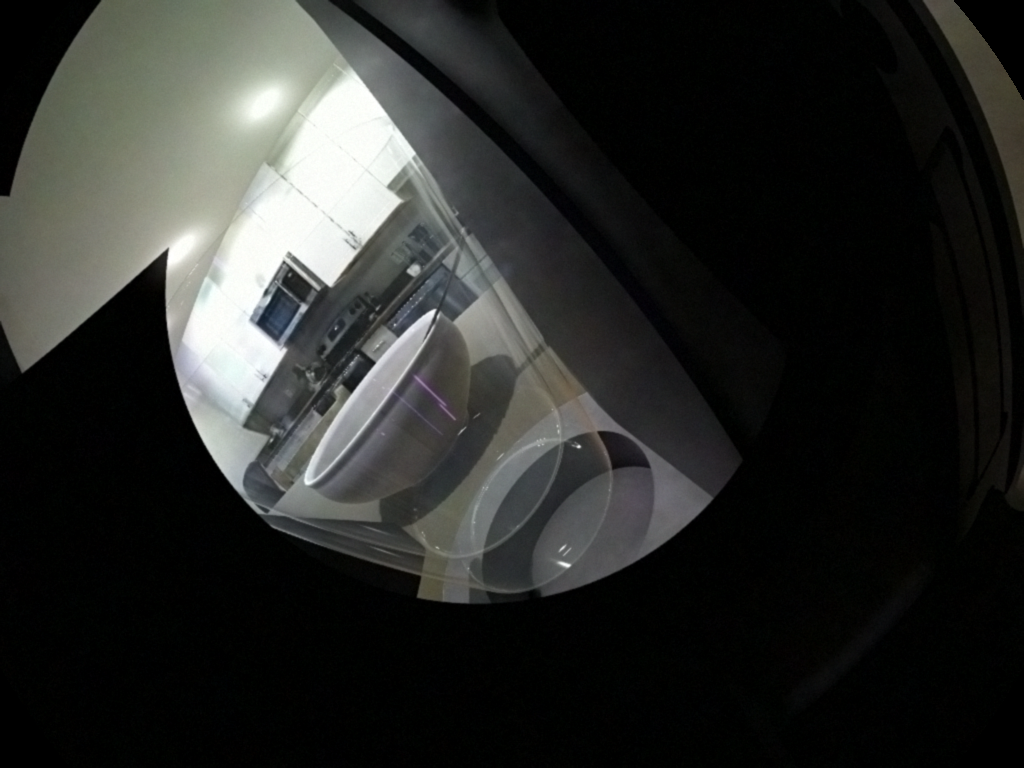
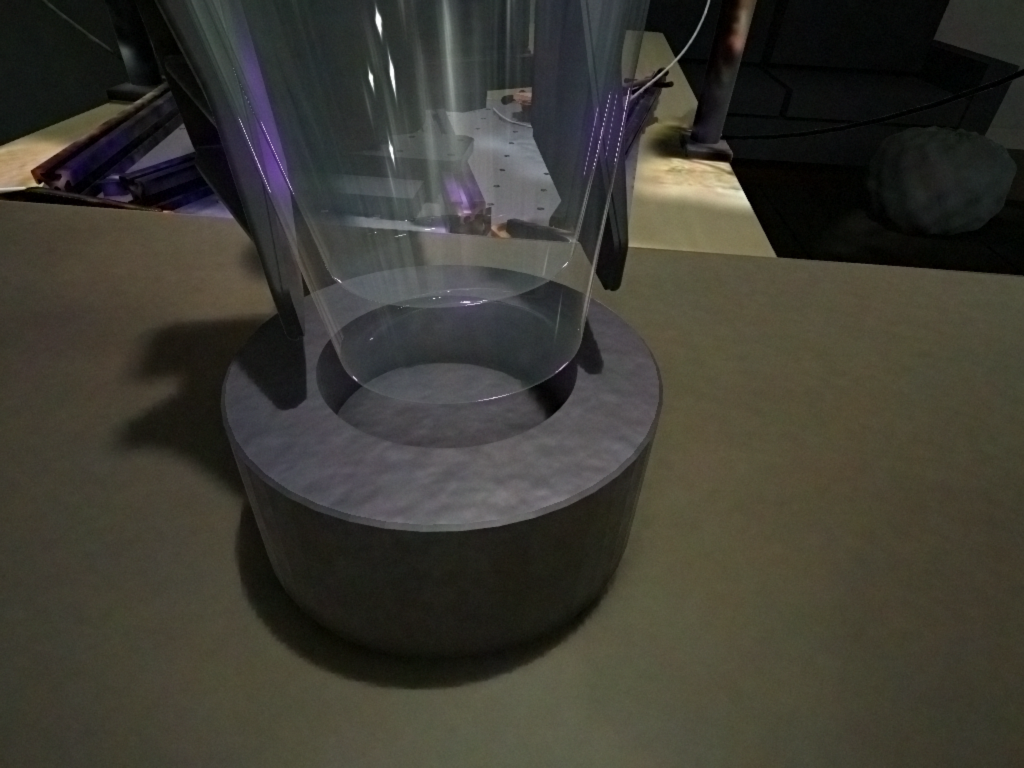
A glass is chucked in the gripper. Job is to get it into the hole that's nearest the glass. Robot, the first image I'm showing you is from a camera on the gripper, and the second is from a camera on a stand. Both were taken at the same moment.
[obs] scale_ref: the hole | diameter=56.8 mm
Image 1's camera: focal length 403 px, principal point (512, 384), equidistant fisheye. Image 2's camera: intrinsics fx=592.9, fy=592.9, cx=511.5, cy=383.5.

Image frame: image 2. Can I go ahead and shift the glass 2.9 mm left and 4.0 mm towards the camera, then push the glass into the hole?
Not yet. That move goes the wrong way. Tilt the glass's tail end 5° right and 6° towards the camera, pivoting on its leading end. Shift the glass 2.9 mm left and 4.0 mm away from the camera. Then slide it straight in.
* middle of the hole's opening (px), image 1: (557, 520)
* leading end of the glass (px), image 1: (529, 503)
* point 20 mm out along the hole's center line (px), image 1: (503, 483)
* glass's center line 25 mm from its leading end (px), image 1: (463, 454)
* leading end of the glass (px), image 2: (462, 341)
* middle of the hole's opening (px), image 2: (449, 358)
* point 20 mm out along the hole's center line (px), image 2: (447, 277)
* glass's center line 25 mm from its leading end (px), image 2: (450, 223)
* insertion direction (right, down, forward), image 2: [-0.04, 0.79, 0.61]
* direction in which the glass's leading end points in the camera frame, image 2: [0.05, 0.85, 0.52]
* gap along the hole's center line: 7.1 mm
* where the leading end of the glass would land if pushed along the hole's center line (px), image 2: (462, 369)
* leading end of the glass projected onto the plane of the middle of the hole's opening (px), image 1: (546, 516)
